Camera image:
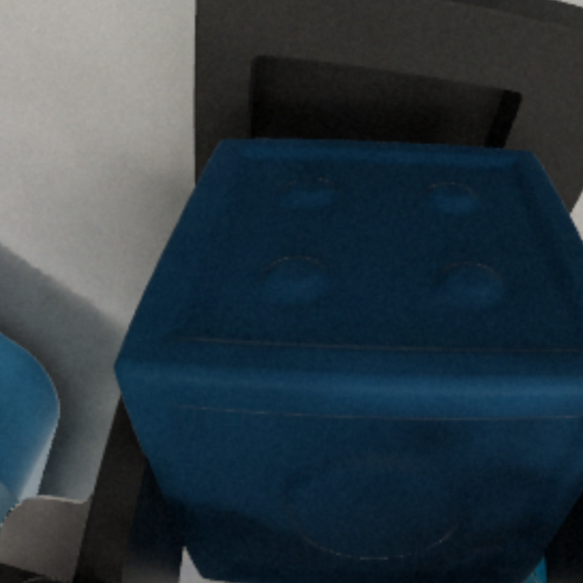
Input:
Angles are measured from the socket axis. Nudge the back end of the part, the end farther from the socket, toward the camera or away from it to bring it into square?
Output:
Away from it

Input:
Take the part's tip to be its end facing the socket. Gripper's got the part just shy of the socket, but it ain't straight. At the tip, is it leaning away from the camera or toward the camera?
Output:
Away

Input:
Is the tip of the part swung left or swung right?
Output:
It's swung right.

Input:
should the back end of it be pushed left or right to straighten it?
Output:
right

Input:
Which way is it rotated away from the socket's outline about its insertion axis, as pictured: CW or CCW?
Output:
CCW
